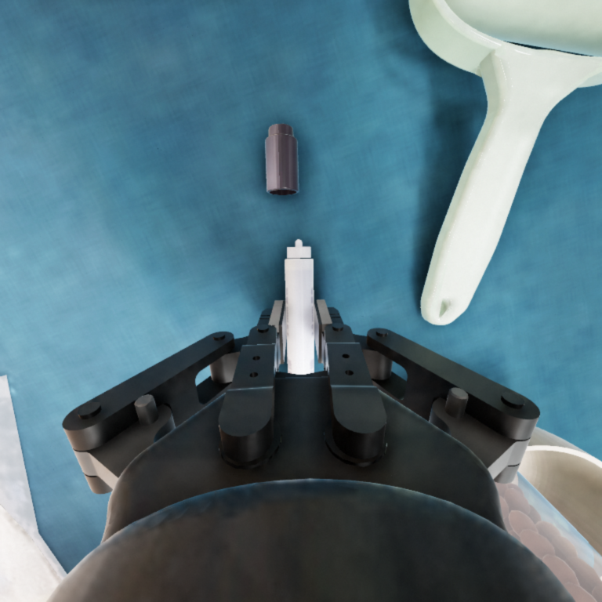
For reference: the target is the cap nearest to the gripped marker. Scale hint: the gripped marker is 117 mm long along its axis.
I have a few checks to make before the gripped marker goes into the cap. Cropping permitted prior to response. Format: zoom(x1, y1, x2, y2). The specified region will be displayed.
zoom(230, 140, 410, 320)
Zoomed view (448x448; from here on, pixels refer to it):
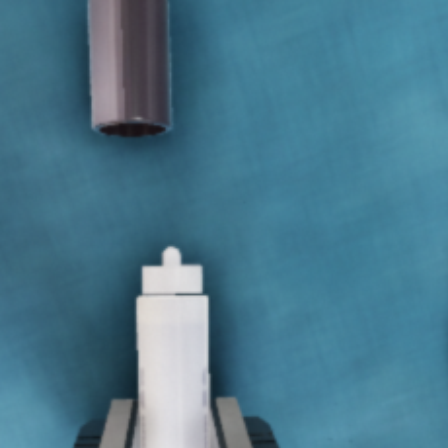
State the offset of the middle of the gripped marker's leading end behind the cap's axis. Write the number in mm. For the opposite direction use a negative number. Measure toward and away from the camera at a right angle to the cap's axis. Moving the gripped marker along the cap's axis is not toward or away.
-2.0
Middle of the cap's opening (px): (132, 129)
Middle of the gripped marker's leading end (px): (171, 247)
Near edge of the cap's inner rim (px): (131, 122)
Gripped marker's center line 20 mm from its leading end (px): (173, 333)
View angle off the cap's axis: 79 degrees
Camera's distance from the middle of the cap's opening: 15.7 cm
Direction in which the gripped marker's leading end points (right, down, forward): [-0.02, -0.98, -0.17]
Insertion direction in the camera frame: [-0.02, -0.98, -0.21]
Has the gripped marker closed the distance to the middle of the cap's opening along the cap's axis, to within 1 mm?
No
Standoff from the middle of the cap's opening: 25.9 mm
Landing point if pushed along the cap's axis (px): (169, 127)
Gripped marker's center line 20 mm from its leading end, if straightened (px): (173, 333)
